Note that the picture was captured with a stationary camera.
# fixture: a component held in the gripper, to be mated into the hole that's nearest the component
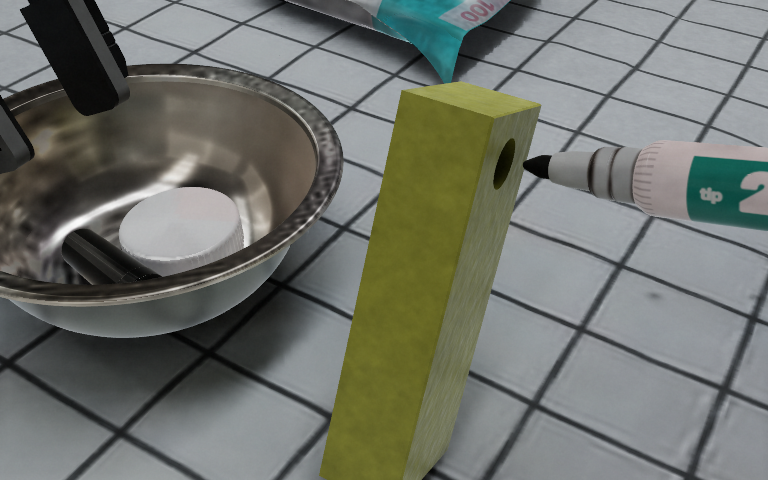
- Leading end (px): (523, 164)
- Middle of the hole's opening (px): (504, 164)
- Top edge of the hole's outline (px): (513, 138)
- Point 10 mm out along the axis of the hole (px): (544, 176)
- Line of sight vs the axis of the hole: 74.6°
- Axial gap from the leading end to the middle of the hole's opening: 3.9 mm
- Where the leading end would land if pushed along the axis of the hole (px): (508, 159)

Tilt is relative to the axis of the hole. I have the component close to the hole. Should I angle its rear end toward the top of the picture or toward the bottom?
Bottom

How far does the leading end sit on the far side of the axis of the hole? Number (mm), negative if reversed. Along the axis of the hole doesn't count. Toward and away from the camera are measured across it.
2.2

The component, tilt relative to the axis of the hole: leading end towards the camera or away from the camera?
Away

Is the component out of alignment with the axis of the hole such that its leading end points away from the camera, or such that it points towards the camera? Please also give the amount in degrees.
Away, 14.4°
